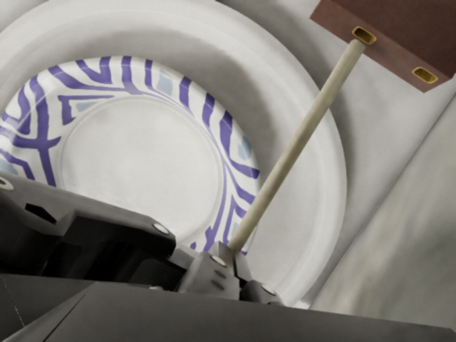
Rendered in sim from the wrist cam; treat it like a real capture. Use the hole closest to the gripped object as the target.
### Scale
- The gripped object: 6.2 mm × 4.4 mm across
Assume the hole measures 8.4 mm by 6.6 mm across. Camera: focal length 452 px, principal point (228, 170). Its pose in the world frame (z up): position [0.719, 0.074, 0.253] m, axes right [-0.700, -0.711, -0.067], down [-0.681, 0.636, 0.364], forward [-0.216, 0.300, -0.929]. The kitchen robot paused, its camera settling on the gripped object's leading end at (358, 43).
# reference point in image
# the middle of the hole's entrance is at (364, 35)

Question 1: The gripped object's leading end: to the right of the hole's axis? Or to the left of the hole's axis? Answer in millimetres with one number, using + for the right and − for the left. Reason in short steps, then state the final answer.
Leading end at (358, 43), hole at (364, 35)
Gap along the axis ≈ 4.5 mm
Pushed straight in, it lands at (363, 35)
Its miss has a component of 0.3 px to the left
Scale that way ≈ 2.43 px/mm
Offset = 0.3 / 2.43 = 0.1 mm
So: -0.1
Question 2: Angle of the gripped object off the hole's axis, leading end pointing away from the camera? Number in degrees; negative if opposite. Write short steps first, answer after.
Leading end at (358, 43)
50 mm back along its center line: (297, 144)
If it were straight, that would be at (297, 144)
The difference has a component of 0.2 px nearer to the camera
At about 0.7 px/mm, that's 0.2 / 0.7 = 0.3 mm
Its tail end leans asin(0.3 / 50) = 0° that way
So: 0
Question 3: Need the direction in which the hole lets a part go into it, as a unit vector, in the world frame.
[0.17, -0.86, -0.48]
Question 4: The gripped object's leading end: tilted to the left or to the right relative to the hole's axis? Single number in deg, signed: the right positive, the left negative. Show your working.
Leading end at (358, 43)
50 mm back along its center line: (297, 144)
If it were straight, that would be at (297, 144)
The difference has a component of 0.7 px to the left
At about 2.55 px/mm, that's 0.7 / 2.55 = 0.3 mm
Its tail end leans asin(0.3 / 50) = 0° that way
So: 0
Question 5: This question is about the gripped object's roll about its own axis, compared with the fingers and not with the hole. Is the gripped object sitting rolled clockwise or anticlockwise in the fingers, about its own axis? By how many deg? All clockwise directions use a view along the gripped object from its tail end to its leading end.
Can't tell exactly from this view: probably between 30° clockwise and 1° clockwise. I'd look again from closer, or from another side.
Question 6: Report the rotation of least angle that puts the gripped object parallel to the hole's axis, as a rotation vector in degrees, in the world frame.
[0, 0, 0]
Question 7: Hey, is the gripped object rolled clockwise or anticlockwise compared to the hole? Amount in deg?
Hard to tell from this view: somewhere between 25° clockwise and 4° anticlockwise. I'd look again from closer, or from another side.
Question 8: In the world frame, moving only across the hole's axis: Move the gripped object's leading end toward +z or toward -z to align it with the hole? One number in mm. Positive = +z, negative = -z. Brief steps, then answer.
Move to the right ≈ 0.1 mm, along [-0.92, -0.31, 0.22]
Move further from the camera ≈ 0.2 mm, along [-0.34, 0.40, -0.85]
z: 0.1 × 0.22 + 0.2 × -0.85 = -0.1 mm
So: -0.1
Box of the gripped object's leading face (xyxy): [351, 38, 366, 49]
